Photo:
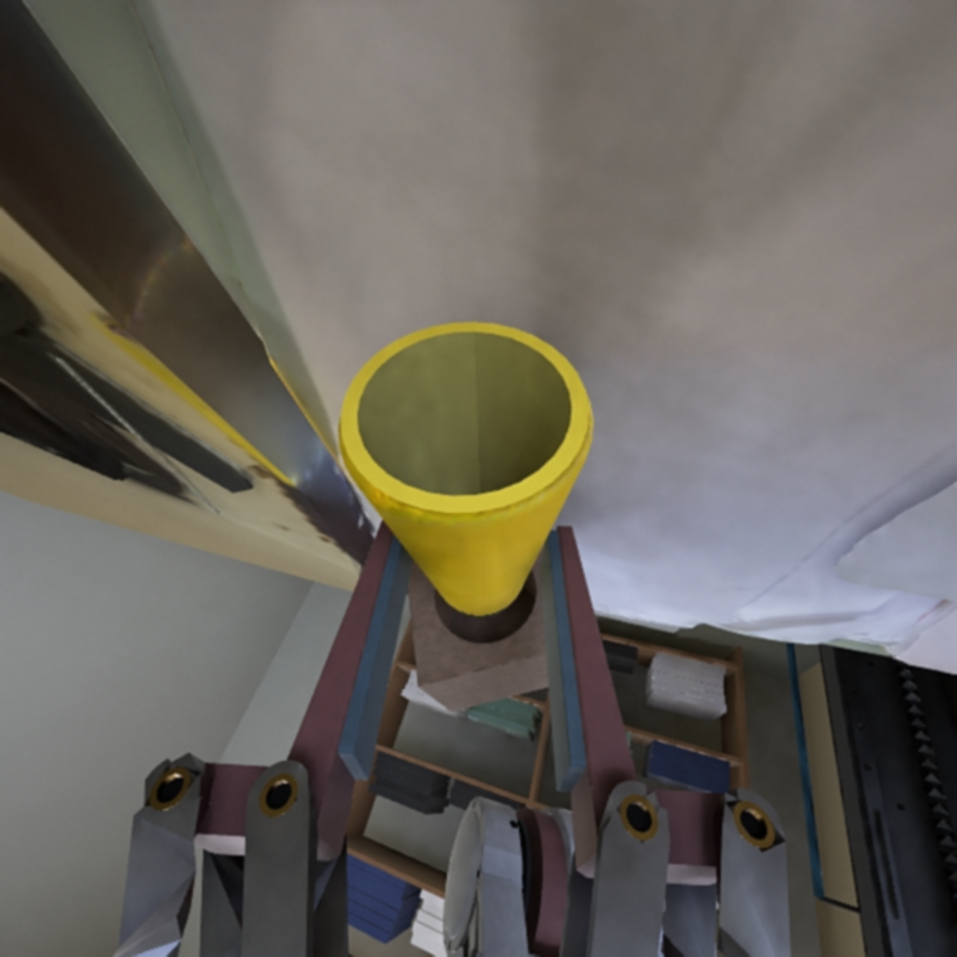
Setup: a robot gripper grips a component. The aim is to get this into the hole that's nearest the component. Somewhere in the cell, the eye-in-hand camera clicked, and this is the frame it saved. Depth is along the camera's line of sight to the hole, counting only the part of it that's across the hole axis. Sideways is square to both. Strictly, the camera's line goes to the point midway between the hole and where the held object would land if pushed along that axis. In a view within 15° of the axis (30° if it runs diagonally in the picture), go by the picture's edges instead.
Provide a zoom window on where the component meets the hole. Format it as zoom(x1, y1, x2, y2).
zoom(180, 320, 680, 820)
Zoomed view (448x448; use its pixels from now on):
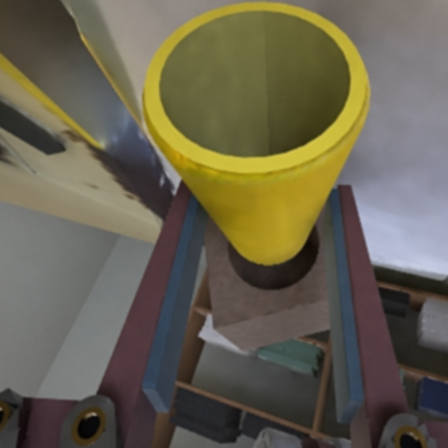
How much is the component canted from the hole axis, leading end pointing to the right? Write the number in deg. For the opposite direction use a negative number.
-5
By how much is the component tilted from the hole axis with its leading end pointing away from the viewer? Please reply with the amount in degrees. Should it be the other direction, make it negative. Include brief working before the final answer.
If it were straight, the component would be seen about 25° from end-on
It's seen about 18° from end-on
Its rear end leans 25 - 18 = 7° toward the viewer, so its leading end points away from the viewer
Answer: 7
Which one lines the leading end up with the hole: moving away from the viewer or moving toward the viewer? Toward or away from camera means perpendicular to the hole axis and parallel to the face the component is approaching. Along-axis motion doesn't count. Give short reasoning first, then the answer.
Leading end at x=269, y=233, hole at x=272, y=242
Gap along the axis ≈ 5.4 mm
Pushed straight in, it lands at x=271, y=237
Its miss has a component of 4.7 px away from the viewer
Scale that way ≈ 1.93 px/mm
Offset = 4.7 / 1.93 = 2.4 mm
Answer: Toward
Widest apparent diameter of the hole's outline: 93 px
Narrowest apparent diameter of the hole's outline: 87 px
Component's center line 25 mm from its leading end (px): x=267, y=214
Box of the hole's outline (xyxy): [227, 201, 319, 289]
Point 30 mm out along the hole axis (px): x=262, y=214
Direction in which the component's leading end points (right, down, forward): [0.04, 0.52, 0.85]
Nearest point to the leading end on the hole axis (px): x=271, y=237
